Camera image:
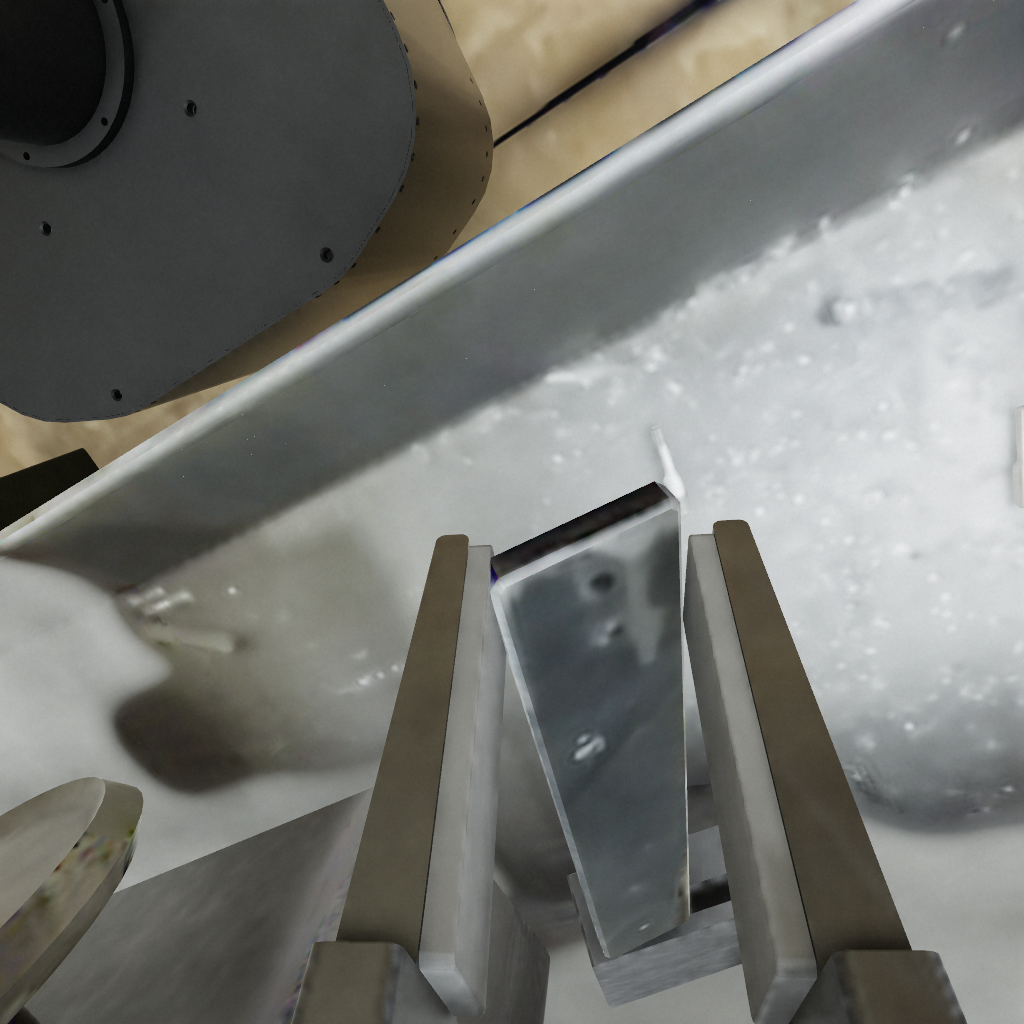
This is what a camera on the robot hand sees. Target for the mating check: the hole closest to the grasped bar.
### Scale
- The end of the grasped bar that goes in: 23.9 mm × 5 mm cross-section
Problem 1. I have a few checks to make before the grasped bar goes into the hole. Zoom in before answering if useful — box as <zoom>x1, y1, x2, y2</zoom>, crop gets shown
<zoom>520, 664, 880, 1024</zoom>
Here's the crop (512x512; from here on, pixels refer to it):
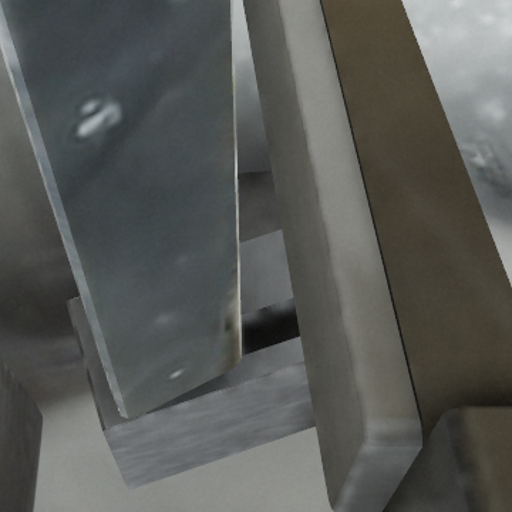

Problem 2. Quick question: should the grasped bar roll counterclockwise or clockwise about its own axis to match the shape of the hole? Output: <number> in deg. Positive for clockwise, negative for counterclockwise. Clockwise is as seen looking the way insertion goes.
8

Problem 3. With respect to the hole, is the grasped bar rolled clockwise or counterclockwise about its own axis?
counterclockwise

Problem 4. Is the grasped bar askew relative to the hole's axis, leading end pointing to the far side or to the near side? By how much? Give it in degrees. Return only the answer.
near side, 5°

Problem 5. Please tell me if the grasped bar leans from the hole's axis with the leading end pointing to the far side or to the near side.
near side

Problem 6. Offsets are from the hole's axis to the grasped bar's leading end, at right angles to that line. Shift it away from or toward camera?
Away

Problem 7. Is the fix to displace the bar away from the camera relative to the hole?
Yes

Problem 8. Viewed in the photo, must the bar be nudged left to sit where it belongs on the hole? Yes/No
No

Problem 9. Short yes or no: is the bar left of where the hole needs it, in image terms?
Yes
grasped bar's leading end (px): [179, 379]
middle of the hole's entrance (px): [260, 328]
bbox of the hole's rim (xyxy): [189, 292, 330, 366]
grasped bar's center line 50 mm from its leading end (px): [155, 240]
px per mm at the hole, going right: 5.8
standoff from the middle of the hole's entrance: 2.0 mm
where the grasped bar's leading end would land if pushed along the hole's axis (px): [180, 383]
